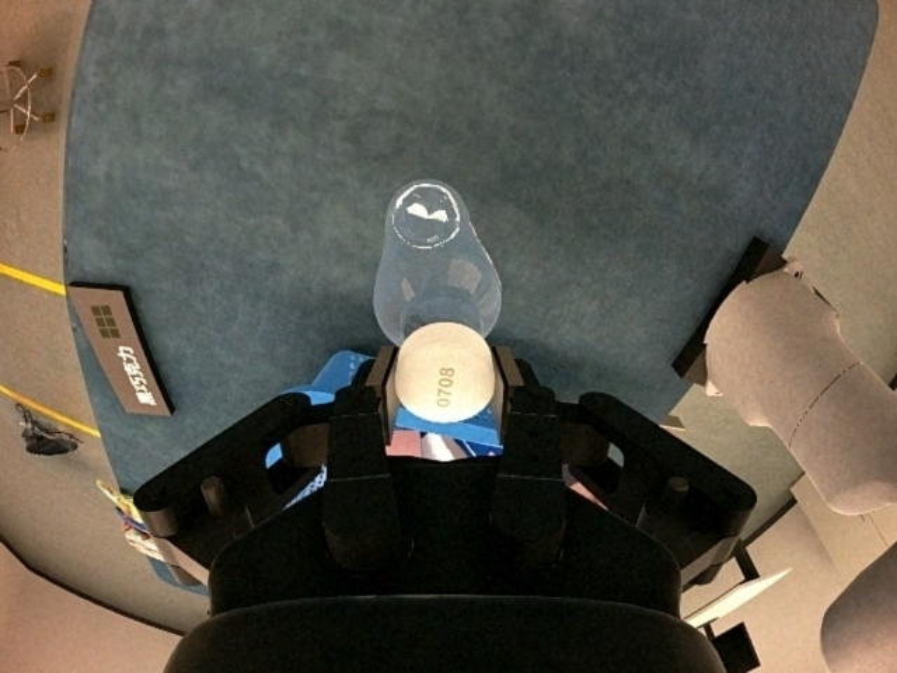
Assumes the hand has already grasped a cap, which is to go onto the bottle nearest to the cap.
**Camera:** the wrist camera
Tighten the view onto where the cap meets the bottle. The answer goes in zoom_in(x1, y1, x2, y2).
zoom_in(360, 270, 510, 420)
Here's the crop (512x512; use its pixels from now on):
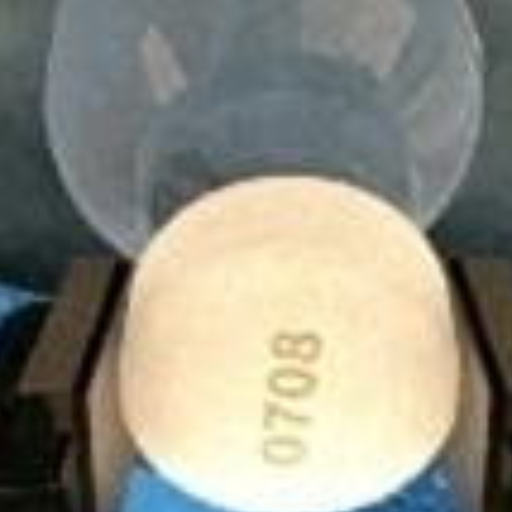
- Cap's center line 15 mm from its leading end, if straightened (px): (300, 395)
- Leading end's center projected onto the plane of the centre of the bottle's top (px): (286, 286)
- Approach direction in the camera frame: [-0.09, -0.56, 0.82]
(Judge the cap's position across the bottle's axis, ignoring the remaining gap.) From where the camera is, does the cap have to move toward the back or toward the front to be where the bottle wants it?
front
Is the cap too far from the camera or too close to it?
Too far from the camera, by 4.6 mm.
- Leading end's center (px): (289, 308)
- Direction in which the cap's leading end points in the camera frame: [-0.01, -0.53, 0.85]
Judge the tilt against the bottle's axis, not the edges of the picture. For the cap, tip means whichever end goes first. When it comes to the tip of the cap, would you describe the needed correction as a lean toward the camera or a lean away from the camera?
Toward
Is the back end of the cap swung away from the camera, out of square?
No
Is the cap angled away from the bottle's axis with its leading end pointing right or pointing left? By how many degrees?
Right, 4.2°
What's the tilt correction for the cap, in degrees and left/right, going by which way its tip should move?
4.2° left
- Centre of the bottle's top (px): (286, 254)
